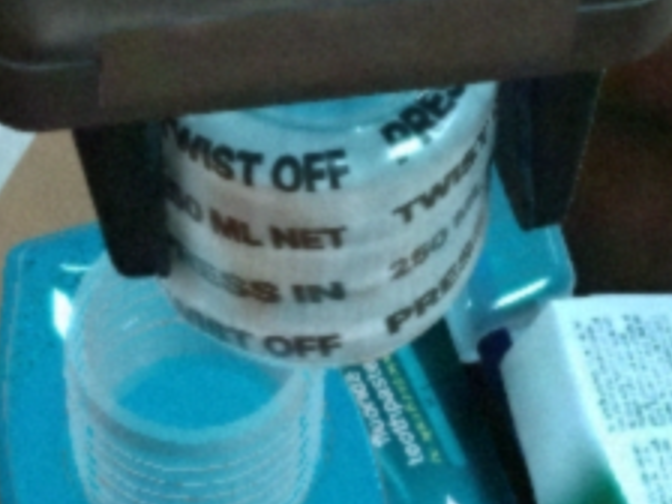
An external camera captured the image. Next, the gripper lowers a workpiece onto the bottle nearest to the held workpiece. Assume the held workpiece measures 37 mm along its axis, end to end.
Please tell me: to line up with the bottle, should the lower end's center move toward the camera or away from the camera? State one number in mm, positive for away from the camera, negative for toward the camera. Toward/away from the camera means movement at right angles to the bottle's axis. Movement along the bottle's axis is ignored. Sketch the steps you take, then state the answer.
Lower end at [311, 228], bottle at [194, 327]
Gap along the axis ≈ 2.8 mm
Pushed straight on, it lands at [310, 243]
Its miss has a component of 85.4 px away from the camera
Scale that way ≈ 9.45 px/mm
Offset = 85.4 / 9.45 = 9.0 mm
Answer: -9.0

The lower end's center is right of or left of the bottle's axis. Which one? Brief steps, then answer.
Lower end at [311, 228], bottle at [194, 327]
Gap along the axis ≈ 2.8 mm
Pushed straight on, it lands at [310, 243]
Its miss has a component of 114.8 px right
Scale that way ≈ 10.68 px/mm
Offset = 114.8 / 10.68 = 10.7 mm
Answer: Right
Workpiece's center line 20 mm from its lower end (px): [317, 119]
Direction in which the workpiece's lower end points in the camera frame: [-0.08, 0.53, 0.84]
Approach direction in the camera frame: [-0.07, 0.53, 0.84]
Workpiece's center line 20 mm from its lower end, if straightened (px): [316, 119]
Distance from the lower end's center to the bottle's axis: 14.0 mm
